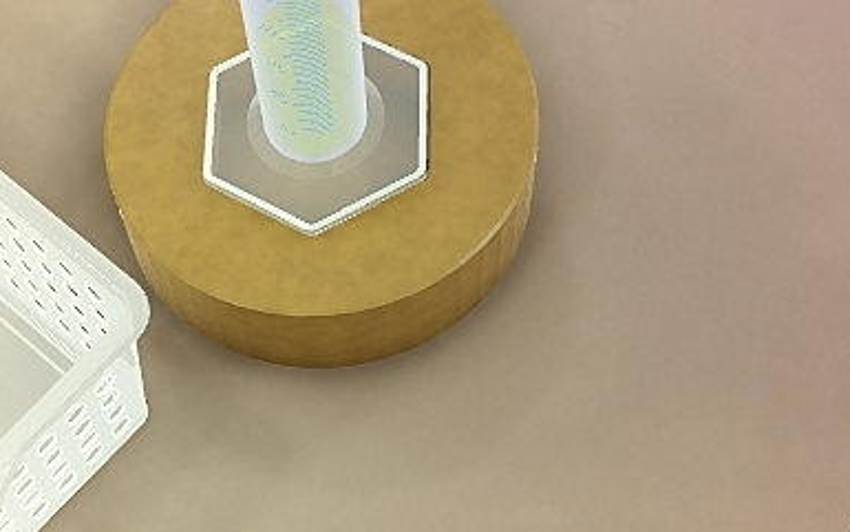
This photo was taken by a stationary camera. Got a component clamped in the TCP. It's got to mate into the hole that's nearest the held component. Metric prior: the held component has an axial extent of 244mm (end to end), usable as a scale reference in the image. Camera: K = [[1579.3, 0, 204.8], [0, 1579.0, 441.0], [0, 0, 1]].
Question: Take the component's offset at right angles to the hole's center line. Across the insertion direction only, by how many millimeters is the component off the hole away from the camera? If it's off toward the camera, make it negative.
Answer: -5.4 mm

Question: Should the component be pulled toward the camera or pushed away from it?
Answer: pushed

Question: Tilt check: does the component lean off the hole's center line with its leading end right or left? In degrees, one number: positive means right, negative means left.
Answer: 0

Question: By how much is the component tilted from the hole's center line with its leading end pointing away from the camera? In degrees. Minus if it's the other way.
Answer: 0
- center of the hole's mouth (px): (317, 119)
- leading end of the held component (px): (316, 126)
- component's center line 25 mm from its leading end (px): (310, 80)
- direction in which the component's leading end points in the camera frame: [0.14, 0.36, 0.92]
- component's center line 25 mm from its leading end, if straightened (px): (310, 79)
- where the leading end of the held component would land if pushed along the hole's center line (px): (317, 134)
